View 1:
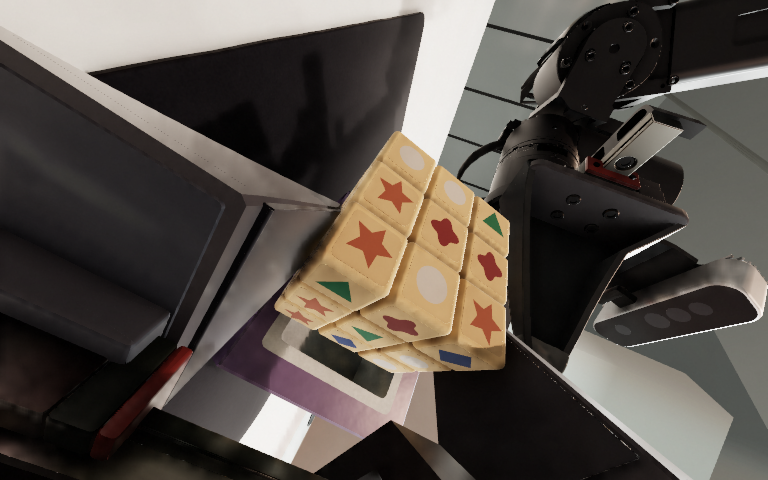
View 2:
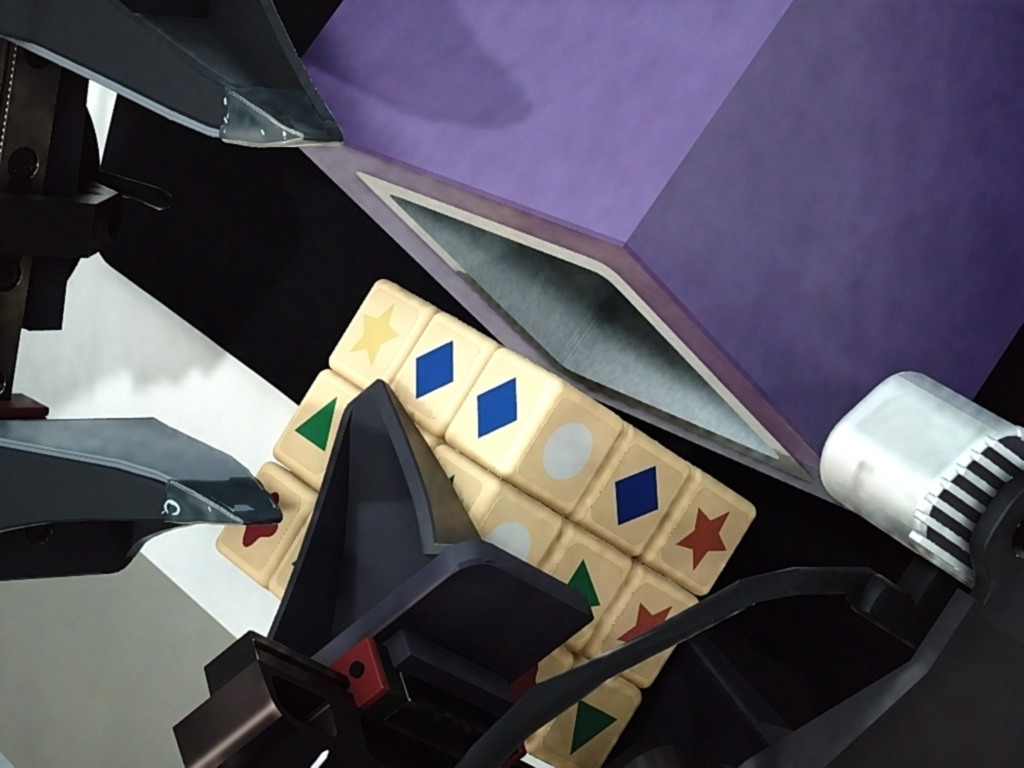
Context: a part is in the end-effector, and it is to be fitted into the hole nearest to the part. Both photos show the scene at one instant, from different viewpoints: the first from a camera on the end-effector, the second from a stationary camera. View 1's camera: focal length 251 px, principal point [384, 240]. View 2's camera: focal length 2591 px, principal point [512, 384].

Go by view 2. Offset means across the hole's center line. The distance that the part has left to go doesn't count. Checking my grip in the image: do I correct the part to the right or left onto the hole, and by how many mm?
Left, 4.3 mm
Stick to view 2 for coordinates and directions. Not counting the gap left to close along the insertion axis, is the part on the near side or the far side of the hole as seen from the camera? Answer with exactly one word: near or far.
far
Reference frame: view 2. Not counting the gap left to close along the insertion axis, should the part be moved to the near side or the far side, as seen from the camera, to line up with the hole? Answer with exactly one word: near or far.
near
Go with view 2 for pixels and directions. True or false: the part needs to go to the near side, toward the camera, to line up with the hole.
True
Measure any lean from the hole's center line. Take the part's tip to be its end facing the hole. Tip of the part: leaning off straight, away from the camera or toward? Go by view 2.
Toward
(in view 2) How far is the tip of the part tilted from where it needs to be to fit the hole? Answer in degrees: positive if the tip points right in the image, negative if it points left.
-3°
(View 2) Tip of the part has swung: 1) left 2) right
1
